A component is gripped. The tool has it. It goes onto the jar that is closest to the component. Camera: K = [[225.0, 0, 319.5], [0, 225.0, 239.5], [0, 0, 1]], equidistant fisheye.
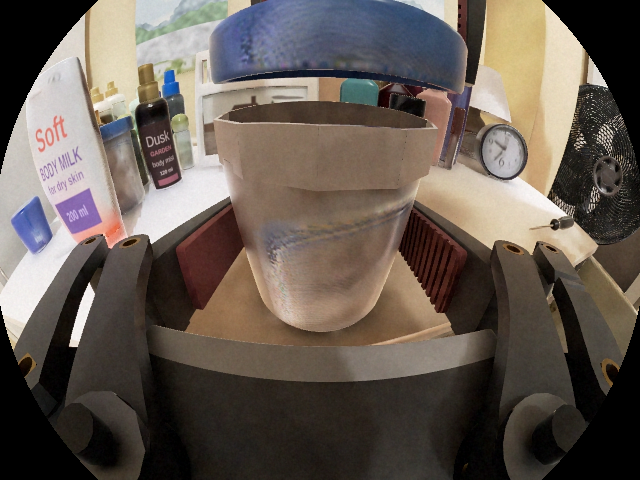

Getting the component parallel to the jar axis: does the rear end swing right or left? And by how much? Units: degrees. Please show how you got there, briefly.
Lower end at [337, 76]
10 mm back along its center line: [338, 51]
If it were straight, that would be at [338, 51]
The difference has a component of 0.3 px left
At about 2.83 px/mm, that's 0.3 / 2.83 = 0.1 mm
Its rear end leans asin(0.1 / 10) = 1° that way, so its lower end points right
So: 1° right
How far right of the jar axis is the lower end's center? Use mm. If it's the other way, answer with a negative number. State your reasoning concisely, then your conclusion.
Lower end at [337, 76], jar at [326, 107]
Gap along the axis ≈ 12.2 mm
Pushed straight on, it lands at [336, 107]
Its miss has a component of 9.9 px right
Scale that way ≈ 2.75 px/mm
Offset = 9.9 / 2.75 = 3.6 mm
So: 3.6
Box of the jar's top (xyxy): [213, 100, 435, 129]
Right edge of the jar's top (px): [428, 120]
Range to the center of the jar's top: 8.5 cm
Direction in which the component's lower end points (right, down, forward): [-0.01, 0.76, 0.65]
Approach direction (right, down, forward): [-0.02, 0.78, 0.63]
